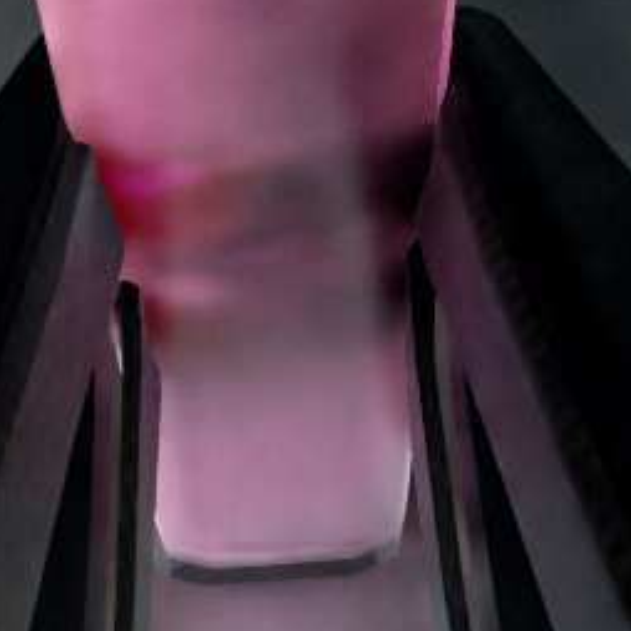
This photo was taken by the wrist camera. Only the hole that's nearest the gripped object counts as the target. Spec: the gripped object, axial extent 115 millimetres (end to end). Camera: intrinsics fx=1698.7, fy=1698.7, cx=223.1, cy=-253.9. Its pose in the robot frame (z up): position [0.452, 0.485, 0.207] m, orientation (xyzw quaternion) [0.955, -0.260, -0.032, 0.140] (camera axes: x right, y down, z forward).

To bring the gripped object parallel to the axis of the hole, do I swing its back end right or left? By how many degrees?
1° right
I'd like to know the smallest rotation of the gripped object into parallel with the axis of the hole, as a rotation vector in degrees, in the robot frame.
[-3, 2, -1]
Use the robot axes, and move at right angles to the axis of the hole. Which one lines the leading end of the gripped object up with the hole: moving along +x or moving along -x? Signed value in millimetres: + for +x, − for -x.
-1
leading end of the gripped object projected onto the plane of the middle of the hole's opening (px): (279, 499)
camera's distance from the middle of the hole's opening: 15.2 cm
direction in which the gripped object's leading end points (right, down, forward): [0.05, 0.67, 0.74]
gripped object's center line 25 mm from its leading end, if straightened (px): (275, 351)
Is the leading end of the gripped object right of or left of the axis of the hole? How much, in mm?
1 mm right
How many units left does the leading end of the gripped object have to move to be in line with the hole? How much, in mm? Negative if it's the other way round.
1
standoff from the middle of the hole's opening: 1 mm
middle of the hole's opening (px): (272, 499)
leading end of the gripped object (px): (279, 494)
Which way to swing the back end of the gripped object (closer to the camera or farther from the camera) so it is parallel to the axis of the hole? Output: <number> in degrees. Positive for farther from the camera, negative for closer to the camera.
4
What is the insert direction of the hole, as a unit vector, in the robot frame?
[-0.41, -0.78, -0.46]
